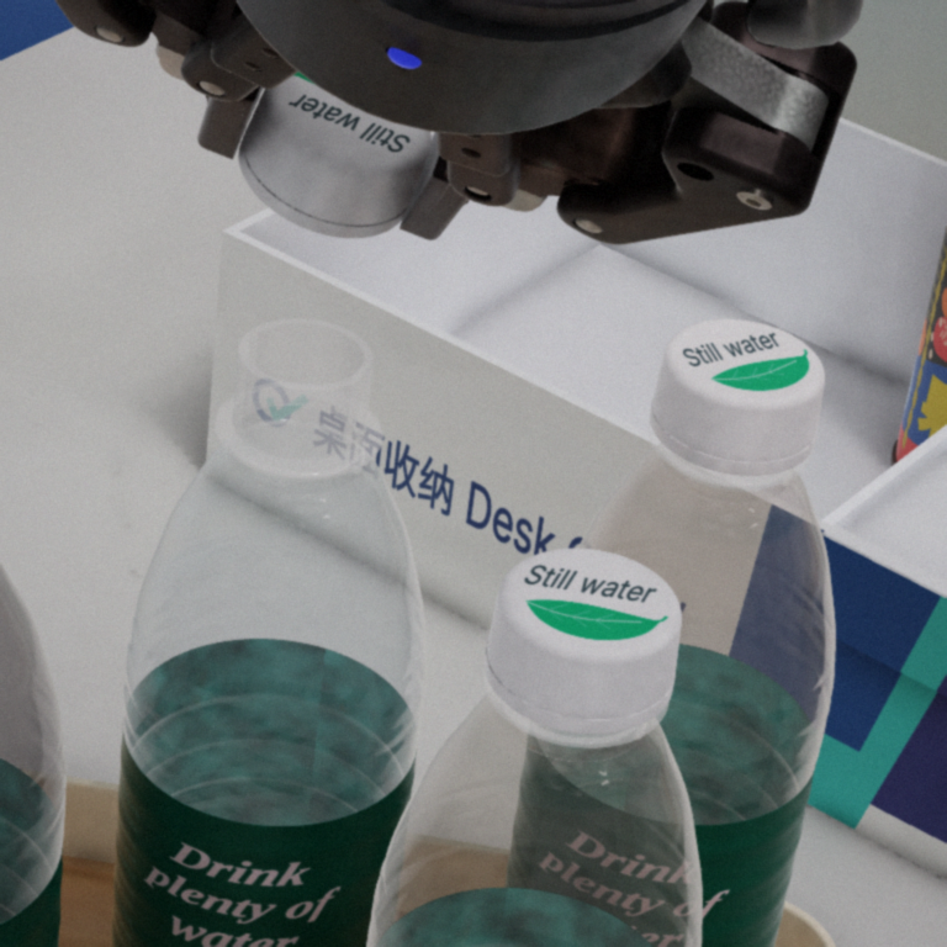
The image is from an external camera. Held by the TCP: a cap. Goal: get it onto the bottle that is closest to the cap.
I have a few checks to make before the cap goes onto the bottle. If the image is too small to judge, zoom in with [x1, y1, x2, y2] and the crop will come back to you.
[20, 0, 560, 540]
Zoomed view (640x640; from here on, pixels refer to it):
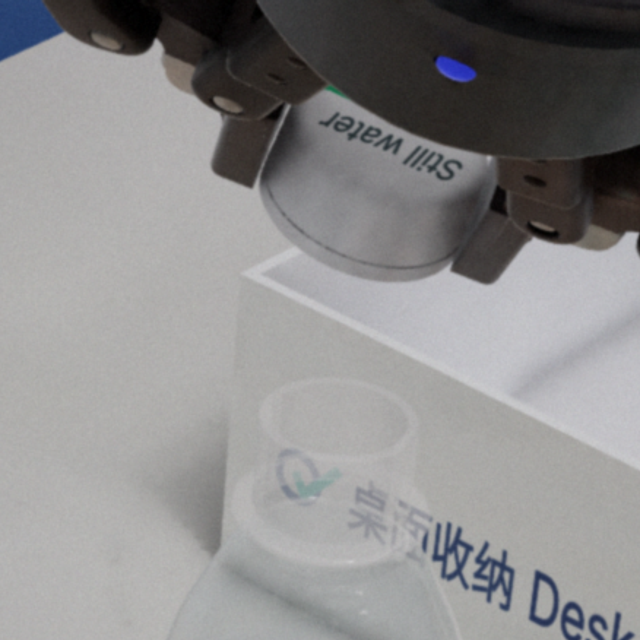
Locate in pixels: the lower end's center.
(360, 210)
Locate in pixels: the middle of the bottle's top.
(339, 418)
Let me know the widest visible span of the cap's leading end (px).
212
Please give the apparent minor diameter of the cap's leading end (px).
126
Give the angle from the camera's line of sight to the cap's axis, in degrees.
53
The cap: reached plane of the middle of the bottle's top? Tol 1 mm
No
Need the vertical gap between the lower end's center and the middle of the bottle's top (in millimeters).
35
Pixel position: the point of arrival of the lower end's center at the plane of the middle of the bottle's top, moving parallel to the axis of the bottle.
(342, 403)
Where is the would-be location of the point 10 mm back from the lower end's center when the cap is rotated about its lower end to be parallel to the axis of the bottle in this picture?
(365, 153)
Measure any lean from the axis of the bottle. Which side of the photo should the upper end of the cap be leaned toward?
The left.
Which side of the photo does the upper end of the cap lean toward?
The right.
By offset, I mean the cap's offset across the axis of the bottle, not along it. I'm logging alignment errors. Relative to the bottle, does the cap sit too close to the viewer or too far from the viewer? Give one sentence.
It sits too far from the viewer.
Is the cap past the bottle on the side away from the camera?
Yes
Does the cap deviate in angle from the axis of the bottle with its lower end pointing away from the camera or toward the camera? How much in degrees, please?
9 degrees away
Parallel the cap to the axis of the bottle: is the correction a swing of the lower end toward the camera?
Yes
